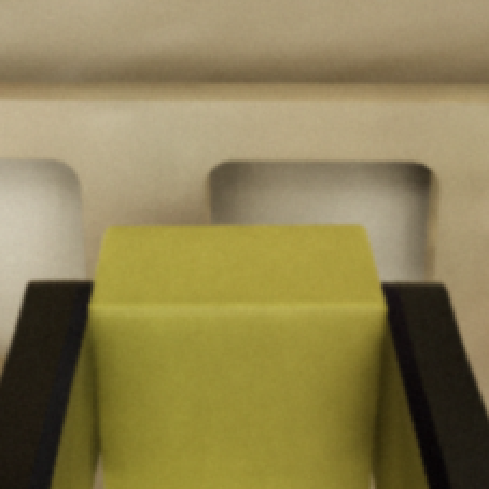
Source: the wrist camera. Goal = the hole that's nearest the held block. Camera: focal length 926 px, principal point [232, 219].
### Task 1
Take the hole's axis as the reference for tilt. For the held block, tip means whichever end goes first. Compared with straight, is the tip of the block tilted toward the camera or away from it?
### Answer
The tip is tilted 10.0° toward the camera.

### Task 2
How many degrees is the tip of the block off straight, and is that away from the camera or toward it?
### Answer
10.0°, toward the camera

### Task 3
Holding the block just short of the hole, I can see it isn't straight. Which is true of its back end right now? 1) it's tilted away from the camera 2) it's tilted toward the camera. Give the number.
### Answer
1

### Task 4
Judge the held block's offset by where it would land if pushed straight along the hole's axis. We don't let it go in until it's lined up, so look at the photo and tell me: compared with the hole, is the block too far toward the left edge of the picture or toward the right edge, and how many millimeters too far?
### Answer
Toward the left edge, 11 mm

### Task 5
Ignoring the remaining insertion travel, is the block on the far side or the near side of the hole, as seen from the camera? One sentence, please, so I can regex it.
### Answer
It is on the near side.

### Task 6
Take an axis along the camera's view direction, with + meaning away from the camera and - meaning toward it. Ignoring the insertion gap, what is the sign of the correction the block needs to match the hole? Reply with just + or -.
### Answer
+

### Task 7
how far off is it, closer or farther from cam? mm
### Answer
closer, 3 mm

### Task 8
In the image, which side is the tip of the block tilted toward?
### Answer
Left
